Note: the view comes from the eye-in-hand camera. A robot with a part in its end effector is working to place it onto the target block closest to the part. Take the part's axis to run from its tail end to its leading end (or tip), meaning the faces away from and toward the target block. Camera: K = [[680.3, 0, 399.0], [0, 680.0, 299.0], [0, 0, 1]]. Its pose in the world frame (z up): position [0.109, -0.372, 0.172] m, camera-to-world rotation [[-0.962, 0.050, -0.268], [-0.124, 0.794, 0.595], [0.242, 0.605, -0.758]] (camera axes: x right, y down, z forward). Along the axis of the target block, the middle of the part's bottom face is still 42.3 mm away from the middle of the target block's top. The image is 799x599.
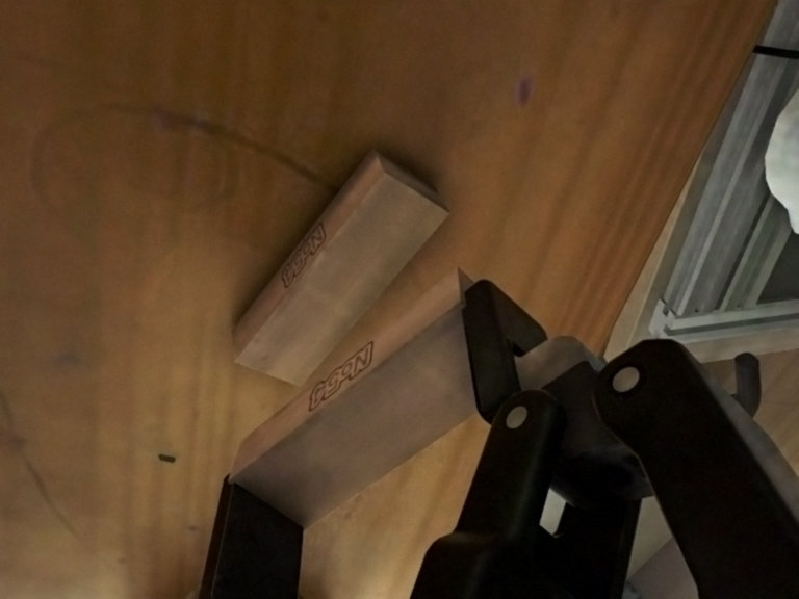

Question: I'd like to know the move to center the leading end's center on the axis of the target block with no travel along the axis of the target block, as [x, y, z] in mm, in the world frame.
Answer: [1.9, 0.5, 0.0]
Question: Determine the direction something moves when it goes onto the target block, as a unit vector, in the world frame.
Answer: [0.00, 0.00, -1.00]
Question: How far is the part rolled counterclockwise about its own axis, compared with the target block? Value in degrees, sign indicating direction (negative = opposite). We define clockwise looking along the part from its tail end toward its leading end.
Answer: -7
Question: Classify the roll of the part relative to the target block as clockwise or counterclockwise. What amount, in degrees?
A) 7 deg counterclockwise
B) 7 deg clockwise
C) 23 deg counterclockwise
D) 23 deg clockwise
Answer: B
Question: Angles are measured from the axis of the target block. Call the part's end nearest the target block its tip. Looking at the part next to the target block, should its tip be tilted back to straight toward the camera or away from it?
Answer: Its tip should be tilted back toward the camera.
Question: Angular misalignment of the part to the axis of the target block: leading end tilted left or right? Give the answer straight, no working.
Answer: right
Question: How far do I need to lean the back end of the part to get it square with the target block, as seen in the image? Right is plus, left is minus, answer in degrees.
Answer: 14°
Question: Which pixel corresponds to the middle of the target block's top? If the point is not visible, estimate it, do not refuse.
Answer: (338, 289)
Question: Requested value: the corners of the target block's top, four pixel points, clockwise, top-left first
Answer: (384, 169), (452, 212), (300, 387), (231, 362)
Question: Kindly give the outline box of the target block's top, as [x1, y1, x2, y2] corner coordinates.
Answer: [231, 169, 452, 387]
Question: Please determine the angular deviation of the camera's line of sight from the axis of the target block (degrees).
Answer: 38
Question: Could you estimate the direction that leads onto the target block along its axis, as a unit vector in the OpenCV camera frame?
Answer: [-0.24, -0.61, 0.76]
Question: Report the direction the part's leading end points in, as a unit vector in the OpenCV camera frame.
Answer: [0.03, -0.52, 0.85]
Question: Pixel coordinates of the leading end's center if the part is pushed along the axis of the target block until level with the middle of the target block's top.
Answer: (344, 288)
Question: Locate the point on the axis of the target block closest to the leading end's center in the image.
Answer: (368, 392)
